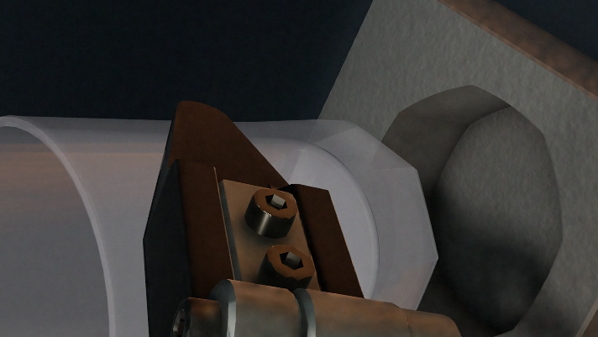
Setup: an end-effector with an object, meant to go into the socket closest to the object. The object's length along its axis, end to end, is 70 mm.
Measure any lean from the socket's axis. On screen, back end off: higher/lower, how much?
Lower, 9.2°
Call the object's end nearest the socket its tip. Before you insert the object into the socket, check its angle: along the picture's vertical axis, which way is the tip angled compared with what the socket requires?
Up
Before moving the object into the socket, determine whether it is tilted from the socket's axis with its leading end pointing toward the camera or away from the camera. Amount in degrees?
0.9° away
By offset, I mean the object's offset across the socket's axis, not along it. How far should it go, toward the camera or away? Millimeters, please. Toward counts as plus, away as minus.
+20.5 mm
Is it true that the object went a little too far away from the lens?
Yes
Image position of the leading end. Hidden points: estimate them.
(356, 233)
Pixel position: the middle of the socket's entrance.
(451, 213)
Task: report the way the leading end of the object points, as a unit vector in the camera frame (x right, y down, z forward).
[0.68, -0.03, 0.73]
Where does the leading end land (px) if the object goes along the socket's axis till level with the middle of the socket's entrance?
(367, 234)
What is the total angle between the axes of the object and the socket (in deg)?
9.2
